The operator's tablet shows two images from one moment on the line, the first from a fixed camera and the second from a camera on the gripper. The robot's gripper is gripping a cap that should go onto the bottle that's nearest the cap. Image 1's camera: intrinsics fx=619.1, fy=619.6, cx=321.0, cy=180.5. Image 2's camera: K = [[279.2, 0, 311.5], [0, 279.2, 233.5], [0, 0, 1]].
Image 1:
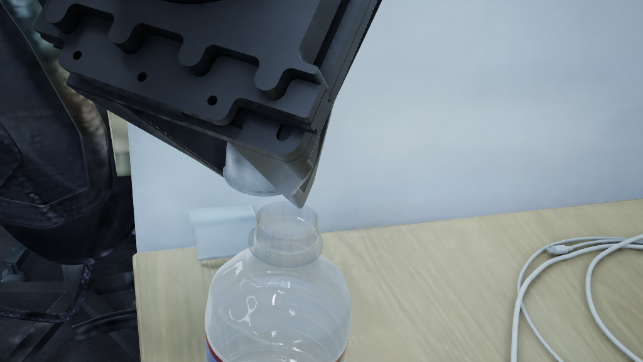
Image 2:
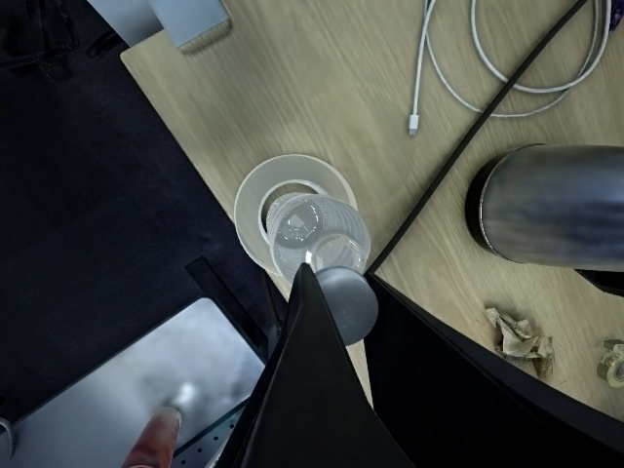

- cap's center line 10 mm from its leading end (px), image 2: [342, 311]
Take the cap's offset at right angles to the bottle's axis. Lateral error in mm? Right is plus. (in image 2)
-9.0 mm
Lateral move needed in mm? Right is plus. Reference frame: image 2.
9.0 mm
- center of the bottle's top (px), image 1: [288, 218]
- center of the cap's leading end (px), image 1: [262, 173]
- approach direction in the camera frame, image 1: [-0.10, 0.84, 0.54]
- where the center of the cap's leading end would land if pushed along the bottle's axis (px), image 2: [322, 280]
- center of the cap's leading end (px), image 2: [335, 299]
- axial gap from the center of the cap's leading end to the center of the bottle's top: 23.1 mm
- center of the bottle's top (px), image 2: [341, 264]
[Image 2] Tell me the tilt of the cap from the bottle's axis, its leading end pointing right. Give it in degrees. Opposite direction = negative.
0
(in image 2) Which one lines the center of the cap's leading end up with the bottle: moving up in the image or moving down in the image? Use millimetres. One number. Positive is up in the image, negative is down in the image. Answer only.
7.6
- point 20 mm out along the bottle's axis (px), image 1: [291, 175]
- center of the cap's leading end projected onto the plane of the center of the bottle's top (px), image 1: [259, 224]
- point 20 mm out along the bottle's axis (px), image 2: [355, 277]
